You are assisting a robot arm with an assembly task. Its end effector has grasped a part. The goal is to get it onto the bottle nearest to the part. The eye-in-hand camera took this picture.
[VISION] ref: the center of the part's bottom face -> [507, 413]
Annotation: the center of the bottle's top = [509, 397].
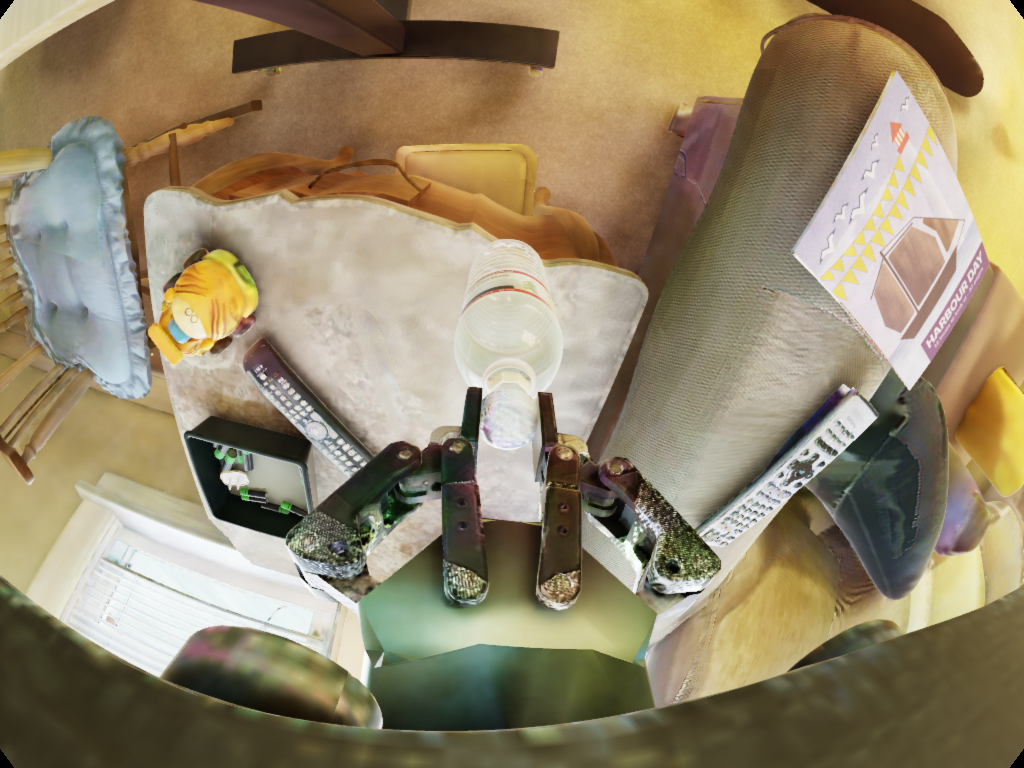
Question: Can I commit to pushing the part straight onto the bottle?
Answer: Not yet. Move the part 5.9 mm to the far side. Then slide it straight on.
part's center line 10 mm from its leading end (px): [507, 427]
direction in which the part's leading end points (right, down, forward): [-0.01, -0.55, 0.84]
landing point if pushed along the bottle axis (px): [507, 388]
